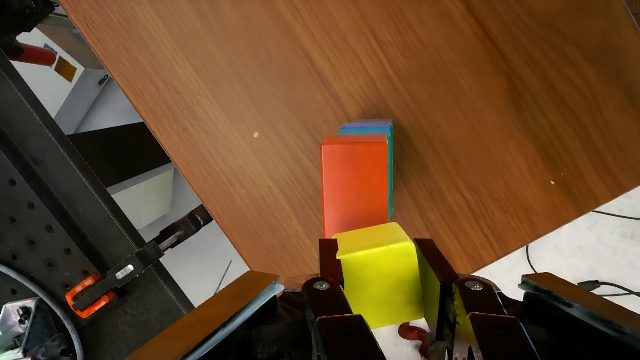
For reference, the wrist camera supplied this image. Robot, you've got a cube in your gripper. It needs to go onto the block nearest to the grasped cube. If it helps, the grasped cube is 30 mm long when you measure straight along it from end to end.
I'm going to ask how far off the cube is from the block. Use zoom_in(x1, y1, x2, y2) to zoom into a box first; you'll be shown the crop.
zoom_in(170, 30, 500, 360)
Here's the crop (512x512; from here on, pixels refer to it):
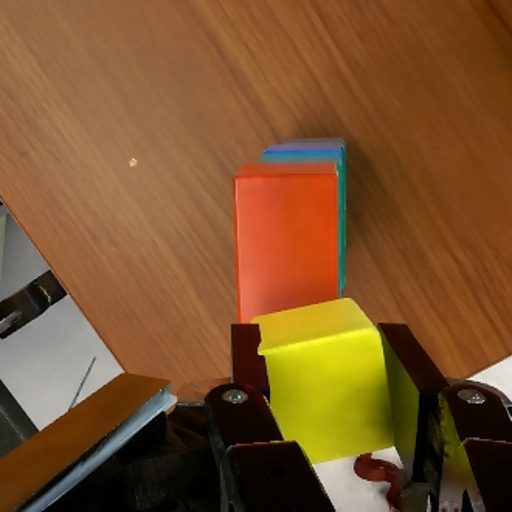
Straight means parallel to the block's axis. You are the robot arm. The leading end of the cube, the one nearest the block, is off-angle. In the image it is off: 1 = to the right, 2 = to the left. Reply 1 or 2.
2
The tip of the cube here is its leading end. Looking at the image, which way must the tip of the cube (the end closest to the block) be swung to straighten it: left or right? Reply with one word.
right
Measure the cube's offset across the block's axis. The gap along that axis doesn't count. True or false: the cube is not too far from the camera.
False
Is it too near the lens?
No
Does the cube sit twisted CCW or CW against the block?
It sits twisted 9.2° CCW.
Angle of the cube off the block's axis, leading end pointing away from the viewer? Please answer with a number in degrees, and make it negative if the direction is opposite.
5.7
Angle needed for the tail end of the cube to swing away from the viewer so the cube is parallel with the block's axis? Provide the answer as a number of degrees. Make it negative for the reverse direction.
5.7
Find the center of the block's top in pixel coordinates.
(286, 279)
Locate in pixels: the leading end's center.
(310, 357)
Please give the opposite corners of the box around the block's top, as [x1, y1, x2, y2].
[231, 173, 339, 378]
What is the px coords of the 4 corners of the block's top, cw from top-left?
(231, 175), (338, 173), (339, 378), (239, 375)
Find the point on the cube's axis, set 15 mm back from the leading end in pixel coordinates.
(318, 377)
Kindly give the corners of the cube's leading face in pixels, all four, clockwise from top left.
(247, 316), (353, 295), (371, 398), (268, 418)
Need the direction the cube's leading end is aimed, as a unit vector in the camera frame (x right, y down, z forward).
[-0.02, -0.14, 0.99]
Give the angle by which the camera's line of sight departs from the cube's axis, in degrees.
20.2 degrees
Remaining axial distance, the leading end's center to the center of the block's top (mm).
14 mm
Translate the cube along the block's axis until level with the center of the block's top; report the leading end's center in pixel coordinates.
(311, 337)
